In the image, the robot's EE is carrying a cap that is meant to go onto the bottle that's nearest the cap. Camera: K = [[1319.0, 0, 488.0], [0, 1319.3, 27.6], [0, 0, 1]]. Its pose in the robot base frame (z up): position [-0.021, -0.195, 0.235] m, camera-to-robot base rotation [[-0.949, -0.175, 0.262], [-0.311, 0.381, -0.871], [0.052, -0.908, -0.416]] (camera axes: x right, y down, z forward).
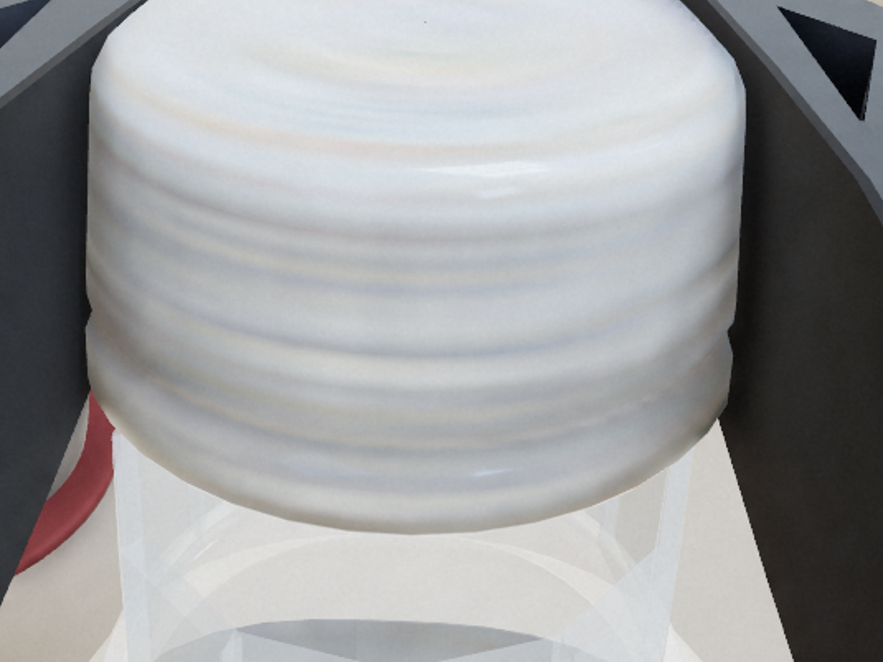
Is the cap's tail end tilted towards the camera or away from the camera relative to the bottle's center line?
Away
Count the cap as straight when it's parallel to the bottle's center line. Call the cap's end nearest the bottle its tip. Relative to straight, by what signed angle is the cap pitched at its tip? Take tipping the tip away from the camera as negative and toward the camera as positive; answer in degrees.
+6°
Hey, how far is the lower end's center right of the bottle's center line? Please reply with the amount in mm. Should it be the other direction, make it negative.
+0.4
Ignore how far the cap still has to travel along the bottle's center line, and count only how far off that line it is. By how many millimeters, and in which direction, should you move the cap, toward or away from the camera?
6.9 mm toward the camera
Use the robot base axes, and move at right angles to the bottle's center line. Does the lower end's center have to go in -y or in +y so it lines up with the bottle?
+y
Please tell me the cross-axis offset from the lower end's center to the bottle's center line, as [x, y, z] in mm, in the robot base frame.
[-2.0, 6.6, 0.0]
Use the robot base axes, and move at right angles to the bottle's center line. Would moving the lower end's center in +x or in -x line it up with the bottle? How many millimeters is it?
-x, 2.0 mm
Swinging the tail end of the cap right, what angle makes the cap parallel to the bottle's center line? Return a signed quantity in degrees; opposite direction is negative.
0
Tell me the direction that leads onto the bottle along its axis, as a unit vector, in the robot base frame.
[0.00, 0.00, -1.00]
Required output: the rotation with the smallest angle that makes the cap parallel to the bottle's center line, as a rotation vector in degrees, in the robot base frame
[-5, -2, 0]
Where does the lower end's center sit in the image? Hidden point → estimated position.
(415, 325)
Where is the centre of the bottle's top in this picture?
(405, 441)
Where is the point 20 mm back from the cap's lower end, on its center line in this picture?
(424, 33)
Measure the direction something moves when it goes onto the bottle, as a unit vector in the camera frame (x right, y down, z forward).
[-0.05, 0.91, 0.42]
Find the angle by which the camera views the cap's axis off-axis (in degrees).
58 deg
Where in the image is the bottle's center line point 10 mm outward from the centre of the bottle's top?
(409, 307)
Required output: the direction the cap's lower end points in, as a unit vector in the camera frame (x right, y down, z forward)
[-0.05, 0.95, 0.32]
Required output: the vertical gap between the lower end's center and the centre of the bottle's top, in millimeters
3.4 mm
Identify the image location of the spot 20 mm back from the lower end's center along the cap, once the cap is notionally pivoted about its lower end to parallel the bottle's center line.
(425, 46)
